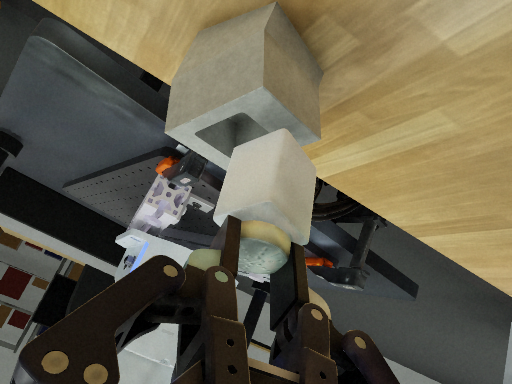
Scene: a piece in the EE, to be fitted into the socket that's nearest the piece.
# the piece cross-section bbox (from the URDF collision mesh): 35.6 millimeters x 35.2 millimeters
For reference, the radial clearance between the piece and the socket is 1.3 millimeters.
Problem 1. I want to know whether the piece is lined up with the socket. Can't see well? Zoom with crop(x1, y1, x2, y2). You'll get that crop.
crop(160, 30, 430, 300)
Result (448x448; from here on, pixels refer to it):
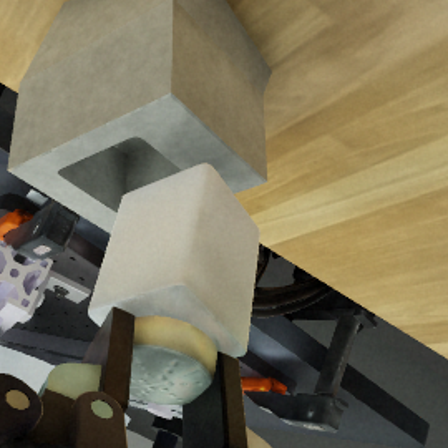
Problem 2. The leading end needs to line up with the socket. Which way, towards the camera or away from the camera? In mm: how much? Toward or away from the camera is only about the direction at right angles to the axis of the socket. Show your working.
Leading end at (192, 212), socket at (129, 179)
Gap along the axis ≈ 17.9 mm
Pushed straight in, it lands at (192, 167)
Its miss has a component of 13.9 px towards the camera
Scale that way ≈ 1.59 px/mm
Offset = 13.9 / 1.59 = 8.7 mm
=> Away, 8.7 mm
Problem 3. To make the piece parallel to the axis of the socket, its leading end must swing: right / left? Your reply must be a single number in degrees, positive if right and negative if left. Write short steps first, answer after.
Leading end at (192, 212)
50 mm back along its center line: (167, 332)
If it were straight, that would be at (191, 353)
The difference has a component of 26.1 px left
At about 3.36 px/mm, that's 26.1 / 3.36 = 7.8 mm
Its back end leans asin(7.8 / 50) = 9° that way, so its leading end points right
=> -9
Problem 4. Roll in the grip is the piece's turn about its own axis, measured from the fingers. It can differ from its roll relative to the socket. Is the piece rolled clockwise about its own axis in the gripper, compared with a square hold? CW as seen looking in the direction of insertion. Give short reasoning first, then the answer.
Across its leading end, its midline runs from (150, 227) to (237, 195)
Square in the fingers, that would run from (169, 241) to (217, 179)
So it's rolled about 30° clockwise
=> Yes
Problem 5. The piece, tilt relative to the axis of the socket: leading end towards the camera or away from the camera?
Away
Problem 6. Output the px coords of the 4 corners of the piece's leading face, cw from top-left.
(120, 193), (209, 157), (263, 231), (177, 258)
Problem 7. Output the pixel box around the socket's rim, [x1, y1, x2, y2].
[53, 134, 202, 217]
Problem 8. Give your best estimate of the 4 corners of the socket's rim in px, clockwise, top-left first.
(53, 172), (137, 134), (202, 187), (122, 217)
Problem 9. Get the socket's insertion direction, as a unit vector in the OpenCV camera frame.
[0.02, -0.90, 0.44]
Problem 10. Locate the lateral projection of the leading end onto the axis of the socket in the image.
(127, 223)
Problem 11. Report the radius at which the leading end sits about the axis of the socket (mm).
23.8 mm
